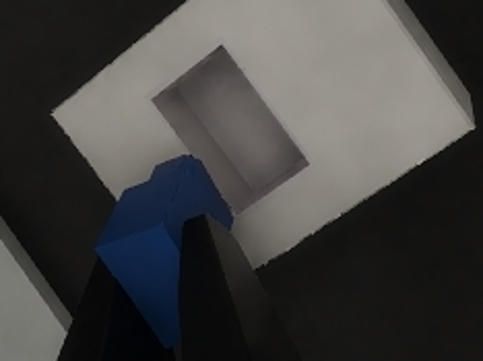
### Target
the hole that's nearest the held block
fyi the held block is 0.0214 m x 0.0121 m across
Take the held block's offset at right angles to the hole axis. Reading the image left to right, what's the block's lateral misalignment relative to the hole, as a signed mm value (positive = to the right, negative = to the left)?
-4.7 mm
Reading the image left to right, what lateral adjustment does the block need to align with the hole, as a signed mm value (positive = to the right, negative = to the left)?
+4.7 mm
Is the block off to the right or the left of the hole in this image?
The left
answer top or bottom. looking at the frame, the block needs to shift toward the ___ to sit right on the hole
top
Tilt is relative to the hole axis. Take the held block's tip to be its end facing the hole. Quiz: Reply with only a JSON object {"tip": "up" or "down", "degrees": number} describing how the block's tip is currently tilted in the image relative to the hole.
{"tip": "up", "degrees": 17}
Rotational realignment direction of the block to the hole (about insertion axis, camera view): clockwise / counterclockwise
counterclockwise
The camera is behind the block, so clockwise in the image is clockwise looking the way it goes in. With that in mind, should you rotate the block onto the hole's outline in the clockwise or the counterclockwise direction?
Rotate it in the counterclockwise direction.
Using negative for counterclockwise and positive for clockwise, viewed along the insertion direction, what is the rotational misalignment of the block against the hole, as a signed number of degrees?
+14°
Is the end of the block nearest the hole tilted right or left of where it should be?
left
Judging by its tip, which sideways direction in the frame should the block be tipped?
Right
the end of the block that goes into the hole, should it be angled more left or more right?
right
